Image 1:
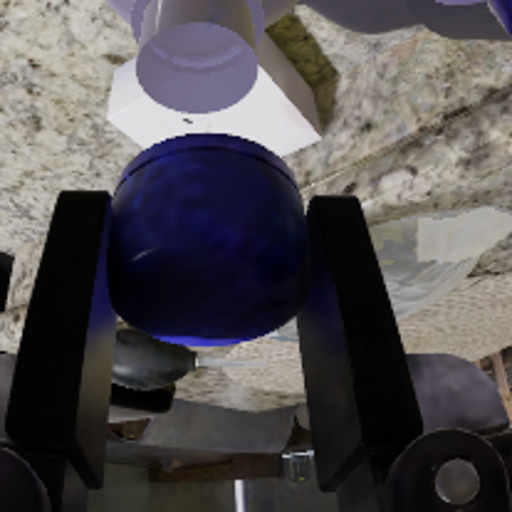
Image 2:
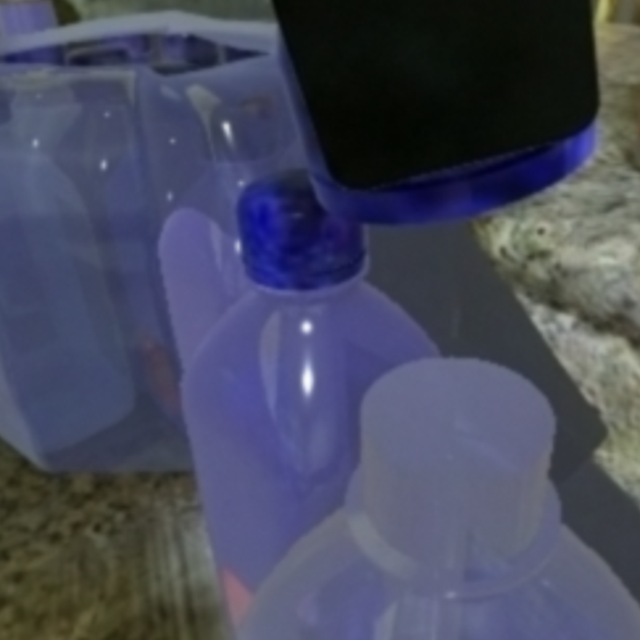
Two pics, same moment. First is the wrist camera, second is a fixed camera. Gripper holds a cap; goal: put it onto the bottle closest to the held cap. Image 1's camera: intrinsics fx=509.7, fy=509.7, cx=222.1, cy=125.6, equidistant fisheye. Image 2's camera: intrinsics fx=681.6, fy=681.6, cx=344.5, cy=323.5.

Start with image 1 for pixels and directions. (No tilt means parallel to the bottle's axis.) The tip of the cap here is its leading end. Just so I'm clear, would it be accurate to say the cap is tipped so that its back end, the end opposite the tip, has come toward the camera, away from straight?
Yes

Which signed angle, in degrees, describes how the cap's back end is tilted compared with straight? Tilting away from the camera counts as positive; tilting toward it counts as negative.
-12°

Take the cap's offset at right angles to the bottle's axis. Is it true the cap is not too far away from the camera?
Yes

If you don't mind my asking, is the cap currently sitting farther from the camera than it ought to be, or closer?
closer

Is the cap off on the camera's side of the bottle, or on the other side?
the camera's side

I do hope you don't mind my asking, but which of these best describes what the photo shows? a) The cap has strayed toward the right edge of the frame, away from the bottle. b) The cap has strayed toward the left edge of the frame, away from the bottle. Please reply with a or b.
a
